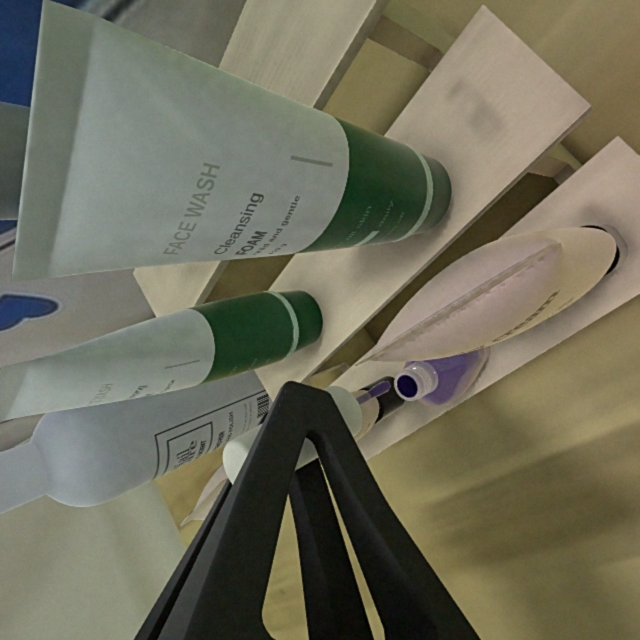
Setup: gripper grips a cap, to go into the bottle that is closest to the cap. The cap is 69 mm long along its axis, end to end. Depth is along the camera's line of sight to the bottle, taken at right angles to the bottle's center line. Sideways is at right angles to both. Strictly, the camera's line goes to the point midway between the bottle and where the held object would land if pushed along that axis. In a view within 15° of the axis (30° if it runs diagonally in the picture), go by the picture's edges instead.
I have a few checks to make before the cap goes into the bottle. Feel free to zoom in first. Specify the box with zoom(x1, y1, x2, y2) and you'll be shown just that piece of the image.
zoom(330, 330, 440, 440)
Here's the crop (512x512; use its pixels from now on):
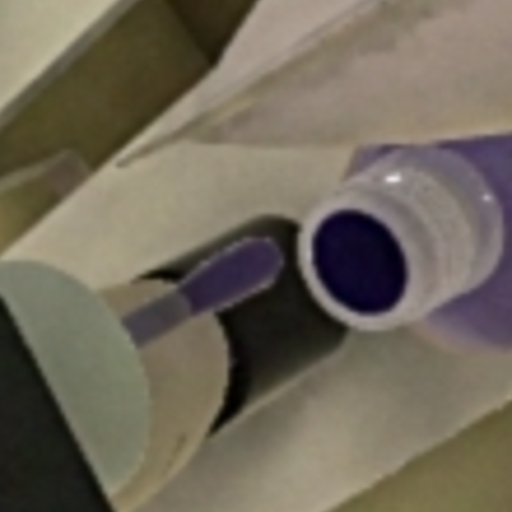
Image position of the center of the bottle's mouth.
[357, 262]
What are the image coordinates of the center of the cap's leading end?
[266, 256]
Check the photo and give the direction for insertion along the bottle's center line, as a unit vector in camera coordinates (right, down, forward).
[0.65, -0.19, 0.73]
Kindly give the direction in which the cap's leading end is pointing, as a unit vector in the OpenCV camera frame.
[0.65, -0.19, 0.73]
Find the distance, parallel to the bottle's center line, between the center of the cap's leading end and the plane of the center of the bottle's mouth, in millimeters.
14 mm
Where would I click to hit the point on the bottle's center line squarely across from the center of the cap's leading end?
[269, 315]
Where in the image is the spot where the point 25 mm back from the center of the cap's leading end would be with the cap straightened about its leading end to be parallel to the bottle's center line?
[71, 363]
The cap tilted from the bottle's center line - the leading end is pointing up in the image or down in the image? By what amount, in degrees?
Up, 0.4°
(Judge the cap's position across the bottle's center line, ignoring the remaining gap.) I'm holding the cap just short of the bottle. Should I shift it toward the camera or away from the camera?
I should shift it away from the camera.
